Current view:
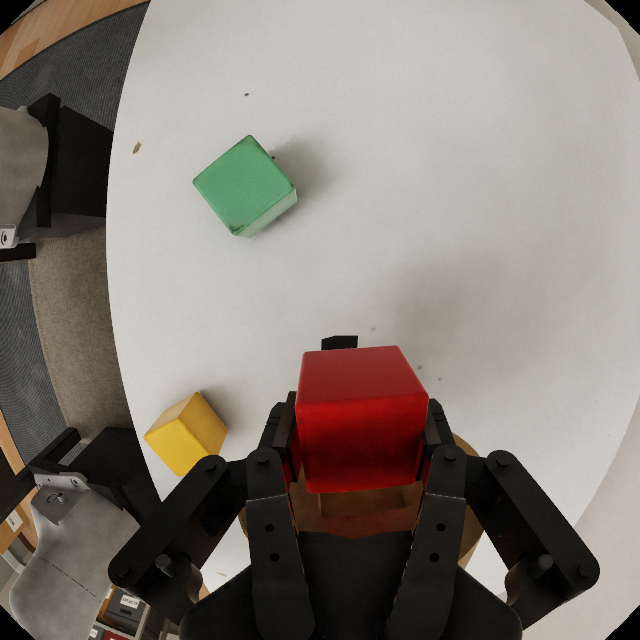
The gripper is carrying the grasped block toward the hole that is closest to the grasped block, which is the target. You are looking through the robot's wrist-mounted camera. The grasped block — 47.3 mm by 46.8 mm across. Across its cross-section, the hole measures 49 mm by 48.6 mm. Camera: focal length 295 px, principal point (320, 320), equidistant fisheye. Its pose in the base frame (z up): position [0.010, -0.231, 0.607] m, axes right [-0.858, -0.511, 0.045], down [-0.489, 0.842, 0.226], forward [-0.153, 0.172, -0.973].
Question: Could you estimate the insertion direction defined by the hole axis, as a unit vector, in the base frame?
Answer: [-0.58, 0.82, 0.00]
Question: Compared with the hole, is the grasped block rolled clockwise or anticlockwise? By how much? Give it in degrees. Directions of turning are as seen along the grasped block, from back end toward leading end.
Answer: Clockwise, 3°
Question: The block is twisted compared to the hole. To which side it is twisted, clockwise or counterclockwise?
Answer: Clockwise
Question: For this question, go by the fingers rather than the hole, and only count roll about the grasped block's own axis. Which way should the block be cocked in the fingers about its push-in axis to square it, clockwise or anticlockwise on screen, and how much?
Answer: clockwise, 5°
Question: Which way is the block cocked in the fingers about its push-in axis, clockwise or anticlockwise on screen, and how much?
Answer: anticlockwise, 5°
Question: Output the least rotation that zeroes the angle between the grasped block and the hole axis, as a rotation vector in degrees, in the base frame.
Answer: [3, 2, 0]
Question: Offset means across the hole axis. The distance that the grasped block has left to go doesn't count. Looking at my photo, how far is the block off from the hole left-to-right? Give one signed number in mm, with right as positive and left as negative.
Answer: -3.6 mm
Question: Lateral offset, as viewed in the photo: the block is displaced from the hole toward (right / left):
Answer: Left
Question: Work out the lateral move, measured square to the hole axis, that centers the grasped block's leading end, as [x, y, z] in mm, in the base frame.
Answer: [-2.9, -2.1, 0.3]
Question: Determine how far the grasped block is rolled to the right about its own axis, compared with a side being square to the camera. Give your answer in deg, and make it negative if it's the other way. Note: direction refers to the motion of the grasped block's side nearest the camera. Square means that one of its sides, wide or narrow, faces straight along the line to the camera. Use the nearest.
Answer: 6
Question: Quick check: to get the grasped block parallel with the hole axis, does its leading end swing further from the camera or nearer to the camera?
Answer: Nearer
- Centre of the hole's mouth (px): (365, 477)
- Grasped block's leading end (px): (357, 455)
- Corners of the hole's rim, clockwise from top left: (315, 453), (398, 443), (425, 502), (319, 518)
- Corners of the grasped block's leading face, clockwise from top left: (310, 429), (395, 422), (416, 485), (307, 495)
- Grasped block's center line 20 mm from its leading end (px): (357, 423)
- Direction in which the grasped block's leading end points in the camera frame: [0.07, 0.95, 0.30]
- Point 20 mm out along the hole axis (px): (365, 447)
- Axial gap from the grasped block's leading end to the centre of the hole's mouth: 15.2 mm
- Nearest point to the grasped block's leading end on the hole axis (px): (365, 455)
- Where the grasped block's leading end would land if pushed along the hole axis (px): (357, 477)
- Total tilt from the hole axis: 4°
